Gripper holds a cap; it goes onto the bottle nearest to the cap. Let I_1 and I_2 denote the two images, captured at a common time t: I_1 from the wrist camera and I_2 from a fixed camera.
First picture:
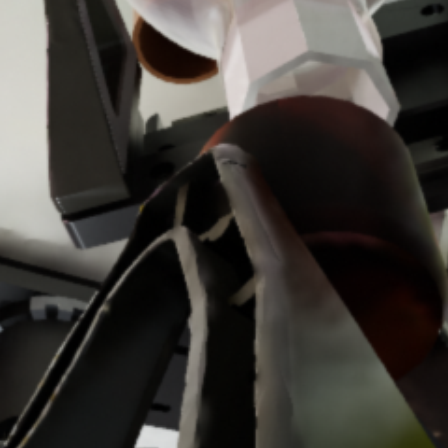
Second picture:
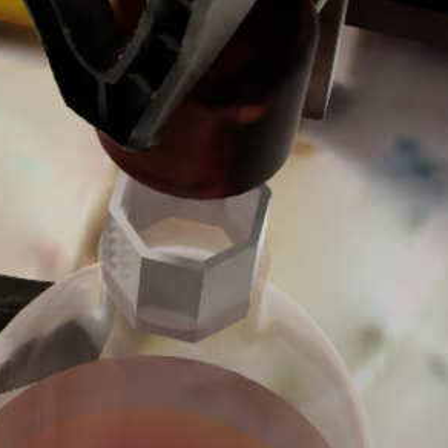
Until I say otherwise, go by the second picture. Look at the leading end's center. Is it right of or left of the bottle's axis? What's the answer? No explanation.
left
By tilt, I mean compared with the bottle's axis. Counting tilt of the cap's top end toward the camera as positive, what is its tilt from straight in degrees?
-4°
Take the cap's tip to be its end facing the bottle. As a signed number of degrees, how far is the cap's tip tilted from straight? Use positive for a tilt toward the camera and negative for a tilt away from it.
+4°
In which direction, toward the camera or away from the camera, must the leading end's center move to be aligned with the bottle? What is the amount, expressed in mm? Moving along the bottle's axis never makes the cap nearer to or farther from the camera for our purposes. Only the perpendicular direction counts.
4.2 mm toward
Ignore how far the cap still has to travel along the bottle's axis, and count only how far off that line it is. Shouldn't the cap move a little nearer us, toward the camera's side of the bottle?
Yes
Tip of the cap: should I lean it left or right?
Right.
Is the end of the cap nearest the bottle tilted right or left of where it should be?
left
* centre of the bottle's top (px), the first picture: (318, 121)
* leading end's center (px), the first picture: (303, 194)
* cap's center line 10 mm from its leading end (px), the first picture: (311, 245)
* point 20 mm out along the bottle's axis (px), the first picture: (346, 218)
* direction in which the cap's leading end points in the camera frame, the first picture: [-0.15, -0.50, 0.85]
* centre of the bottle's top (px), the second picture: (190, 200)
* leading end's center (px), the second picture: (194, 116)
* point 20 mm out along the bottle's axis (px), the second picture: (199, 121)
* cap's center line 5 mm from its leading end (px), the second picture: (199, 93)
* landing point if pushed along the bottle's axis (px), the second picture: (188, 174)
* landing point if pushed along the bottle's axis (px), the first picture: (286, 125)
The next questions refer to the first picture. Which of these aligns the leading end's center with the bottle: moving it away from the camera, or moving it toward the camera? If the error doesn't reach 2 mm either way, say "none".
none
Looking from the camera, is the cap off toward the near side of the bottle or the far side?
Near side
